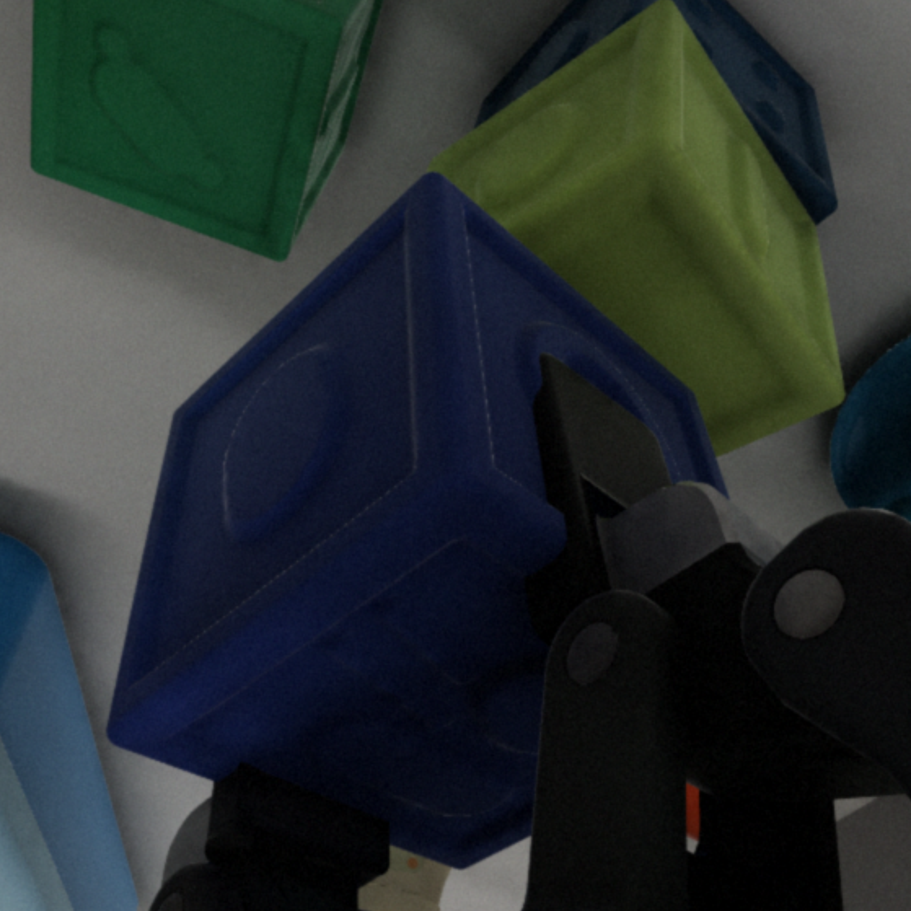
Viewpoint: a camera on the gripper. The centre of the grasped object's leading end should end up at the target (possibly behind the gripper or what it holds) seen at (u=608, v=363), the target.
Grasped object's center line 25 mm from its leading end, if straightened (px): [404, 526]
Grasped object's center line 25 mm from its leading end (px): [443, 528]
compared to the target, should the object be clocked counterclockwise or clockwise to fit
clockwise
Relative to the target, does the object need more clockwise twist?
Yes.
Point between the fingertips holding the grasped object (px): [437, 503]
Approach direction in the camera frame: [0.12, -0.69, 0.72]
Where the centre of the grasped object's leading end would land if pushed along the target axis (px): [455, 337]
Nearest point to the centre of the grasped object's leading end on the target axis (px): [602, 429]
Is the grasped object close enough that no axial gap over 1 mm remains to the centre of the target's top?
No
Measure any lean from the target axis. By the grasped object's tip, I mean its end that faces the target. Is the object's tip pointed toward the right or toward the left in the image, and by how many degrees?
Toward the left, 12°
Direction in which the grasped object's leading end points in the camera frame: [-0.08, -0.70, 0.71]
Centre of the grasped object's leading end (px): [438, 400]
